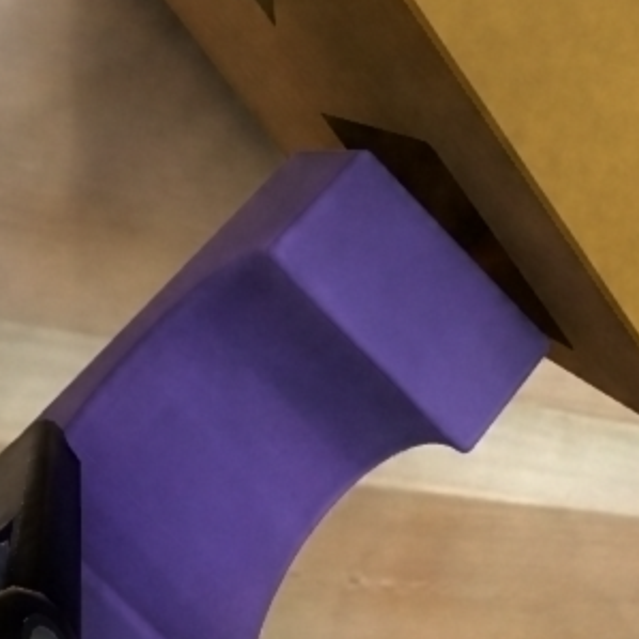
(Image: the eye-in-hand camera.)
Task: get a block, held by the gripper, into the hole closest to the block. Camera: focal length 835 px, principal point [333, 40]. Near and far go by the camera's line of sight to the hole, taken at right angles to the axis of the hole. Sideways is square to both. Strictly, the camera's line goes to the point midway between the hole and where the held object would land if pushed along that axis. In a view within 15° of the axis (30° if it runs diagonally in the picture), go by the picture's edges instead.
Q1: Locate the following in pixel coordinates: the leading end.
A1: [410, 233]

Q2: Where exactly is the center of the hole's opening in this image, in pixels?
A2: [434, 219]

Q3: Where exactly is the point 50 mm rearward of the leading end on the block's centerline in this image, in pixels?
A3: [172, 505]

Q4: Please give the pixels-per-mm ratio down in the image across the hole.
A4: 6.5

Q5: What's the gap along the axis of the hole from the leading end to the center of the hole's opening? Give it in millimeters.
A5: 5.0 mm

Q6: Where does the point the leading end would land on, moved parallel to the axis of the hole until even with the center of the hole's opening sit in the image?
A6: [433, 211]

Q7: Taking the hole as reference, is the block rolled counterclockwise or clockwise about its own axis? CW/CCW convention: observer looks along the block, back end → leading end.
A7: Counterclockwise

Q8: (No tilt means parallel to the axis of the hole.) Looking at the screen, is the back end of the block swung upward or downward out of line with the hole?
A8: downward

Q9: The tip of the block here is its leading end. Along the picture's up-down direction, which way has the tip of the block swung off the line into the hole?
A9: Upward

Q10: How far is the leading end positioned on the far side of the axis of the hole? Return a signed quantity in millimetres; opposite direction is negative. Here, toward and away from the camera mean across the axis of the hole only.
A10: -3.3

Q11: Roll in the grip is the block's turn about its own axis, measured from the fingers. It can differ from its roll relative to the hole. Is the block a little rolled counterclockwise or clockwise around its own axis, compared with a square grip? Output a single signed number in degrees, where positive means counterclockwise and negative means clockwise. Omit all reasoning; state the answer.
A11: +9

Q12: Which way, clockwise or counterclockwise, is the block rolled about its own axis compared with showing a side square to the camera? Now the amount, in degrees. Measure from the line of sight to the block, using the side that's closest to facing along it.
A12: Clockwise, 19°
